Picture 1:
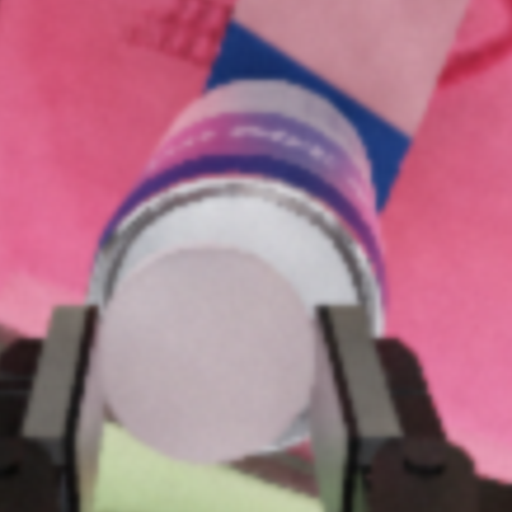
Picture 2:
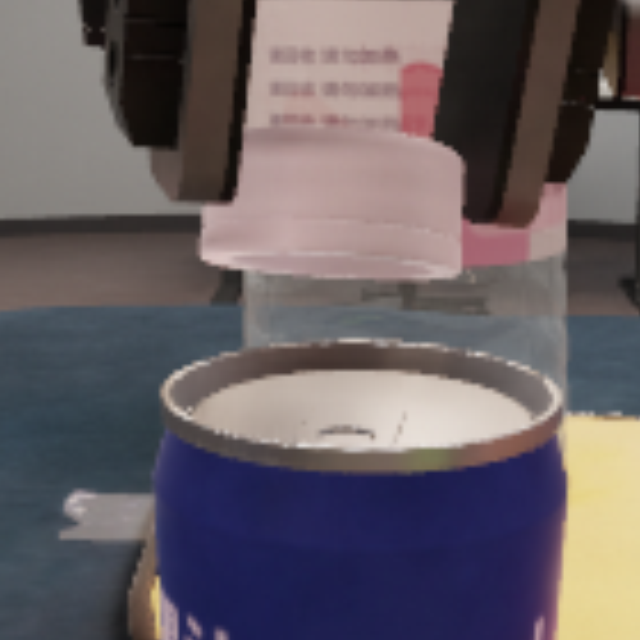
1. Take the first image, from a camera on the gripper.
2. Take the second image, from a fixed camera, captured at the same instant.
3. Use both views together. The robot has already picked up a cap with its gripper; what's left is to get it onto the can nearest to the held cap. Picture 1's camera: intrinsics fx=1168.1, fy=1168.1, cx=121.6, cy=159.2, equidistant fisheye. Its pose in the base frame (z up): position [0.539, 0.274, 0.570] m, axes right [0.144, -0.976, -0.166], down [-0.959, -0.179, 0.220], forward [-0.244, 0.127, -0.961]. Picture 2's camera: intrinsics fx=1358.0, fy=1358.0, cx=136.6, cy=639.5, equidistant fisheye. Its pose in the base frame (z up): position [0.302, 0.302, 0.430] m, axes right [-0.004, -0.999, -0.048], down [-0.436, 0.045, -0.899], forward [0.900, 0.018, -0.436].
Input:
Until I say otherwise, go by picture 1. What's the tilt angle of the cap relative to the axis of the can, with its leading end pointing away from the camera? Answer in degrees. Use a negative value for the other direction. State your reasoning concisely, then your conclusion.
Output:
Leading end at (203, 344)
10 mm back along its center line: (206, 353)
If it were straight, that would be at (196, 368)
The difference has a component of 16.5 px toward the camera
At about 6.17 px/mm, that's 16.5 / 6.17 = 2.7 mm
Its back end leans asin(2.7 / 10) = 16° that way, so its leading end points away from the camera
Answer: 16
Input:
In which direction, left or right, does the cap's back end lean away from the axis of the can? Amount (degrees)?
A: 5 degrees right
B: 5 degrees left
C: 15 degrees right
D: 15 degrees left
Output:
A
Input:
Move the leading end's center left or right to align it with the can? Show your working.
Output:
Leading end at (203, 344), can at (233, 318)
Gap along the axis ≈ 17.9 mm
Pushed straight on, it lands at (214, 305)
Its miss has a component of 22.1 px left
Scale that way ≈ 5.83 px/mm
Offset = 22.1 / 5.83 = 3.8 mm
Answer: right
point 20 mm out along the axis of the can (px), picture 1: (224, 362)
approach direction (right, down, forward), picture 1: [0.17, -0.22, 0.96]
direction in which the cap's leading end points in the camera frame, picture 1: [0.03, 0.02, 1.00]
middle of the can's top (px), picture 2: (361, 405)
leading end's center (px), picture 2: (330, 266)
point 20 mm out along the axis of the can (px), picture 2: (361, 251)
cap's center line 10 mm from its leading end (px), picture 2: (333, 187)
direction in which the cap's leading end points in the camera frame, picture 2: [-0.05, 0.98, 0.18]
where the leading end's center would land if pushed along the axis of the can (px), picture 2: (331, 403)
